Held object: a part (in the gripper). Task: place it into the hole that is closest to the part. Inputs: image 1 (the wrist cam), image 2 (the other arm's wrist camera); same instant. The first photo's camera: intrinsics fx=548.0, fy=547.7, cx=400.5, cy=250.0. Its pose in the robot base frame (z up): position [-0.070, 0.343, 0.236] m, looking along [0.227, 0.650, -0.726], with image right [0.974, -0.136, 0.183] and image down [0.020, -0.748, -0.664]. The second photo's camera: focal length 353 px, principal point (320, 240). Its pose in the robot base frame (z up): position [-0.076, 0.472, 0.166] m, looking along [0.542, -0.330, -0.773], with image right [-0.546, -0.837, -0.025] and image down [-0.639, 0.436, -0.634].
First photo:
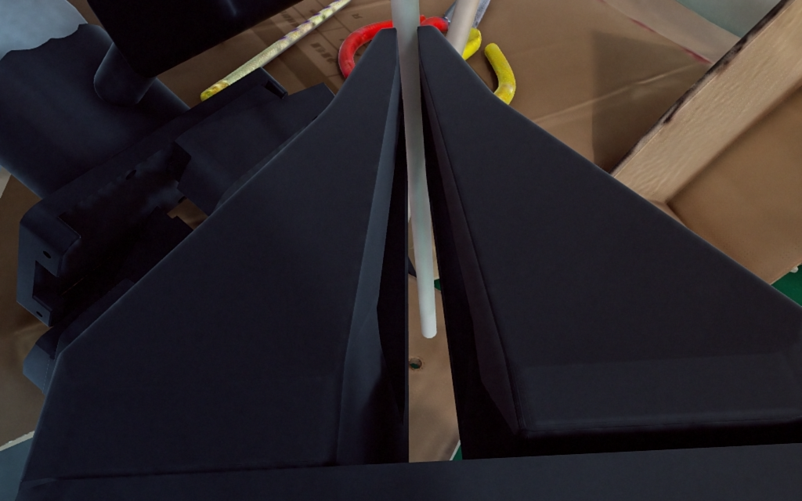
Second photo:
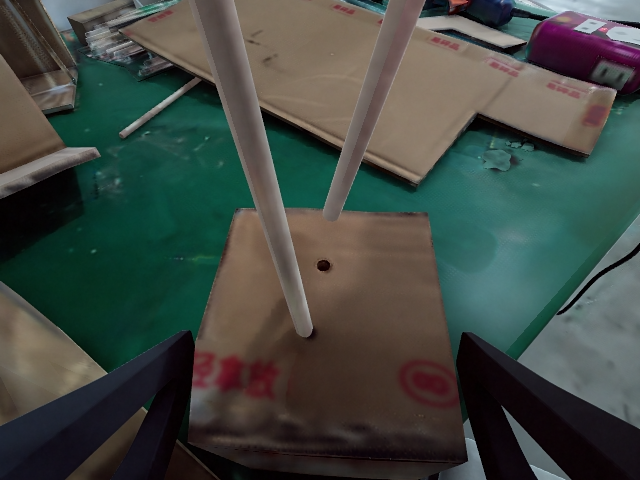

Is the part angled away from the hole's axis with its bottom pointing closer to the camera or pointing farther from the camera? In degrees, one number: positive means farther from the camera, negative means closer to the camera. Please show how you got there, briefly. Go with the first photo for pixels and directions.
Bottom at (429, 332)
50 mm back along its center line: (421, 231)
If it were straight, that would be at (473, 221)
The difference has a component of 22.7 px closer to the camera
At about 2.76 px/mm, that's 22.7 / 2.76 = 8.2 mm
Its upper end leans asin(8.2 / 50) = 9° that way, so its bottom points farther from the camera
Answer: 9
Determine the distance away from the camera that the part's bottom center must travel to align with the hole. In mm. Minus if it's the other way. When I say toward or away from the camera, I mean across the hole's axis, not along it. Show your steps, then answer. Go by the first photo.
The first photo: bottom at (429, 332), hole at (415, 363)
The second photo: bottom at (330, 215), hole at (323, 265)
Let g be the gap along the axis, d the offset away from the first photo's camera, and s the offset to the right in the first photo
s ≈ 0.4 mm
In the first photo it looks 10.4 mm out along the axis: 0.54 g + 0.84 d = 10.4
In the second photo it looks 2.3 mm across the axis (right is positive): -1.0 d - 0.08 s = 2.3
Solving: g = 22.9 mm, d = -2.3 mm
Answer: 2.3
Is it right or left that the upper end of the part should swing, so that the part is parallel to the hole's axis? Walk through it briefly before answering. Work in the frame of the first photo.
Bottom at (429, 332)
50 mm back along its center line: (421, 231)
If it were straight, that would be at (473, 221)
The difference has a component of 43.4 px left
At about 4.06 px/mm, that's 43.4 / 4.06 = 10.7 mm
Its upper end leans asin(10.7 / 50) = 12° that way, so its bottom points right
Answer: Right
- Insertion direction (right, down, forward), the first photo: [-0.18, 0.66, 0.73]
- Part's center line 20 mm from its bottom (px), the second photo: (346, 169)
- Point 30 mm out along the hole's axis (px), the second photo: (321, 198)
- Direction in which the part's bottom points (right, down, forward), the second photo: [-0.16, 0.46, 0.87]
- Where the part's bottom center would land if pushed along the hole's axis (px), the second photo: (330, 263)
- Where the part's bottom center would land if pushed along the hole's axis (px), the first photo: (414, 369)
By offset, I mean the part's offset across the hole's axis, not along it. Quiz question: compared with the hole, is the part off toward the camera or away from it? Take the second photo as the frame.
Away from it
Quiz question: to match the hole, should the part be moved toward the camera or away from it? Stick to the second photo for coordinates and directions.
Toward it
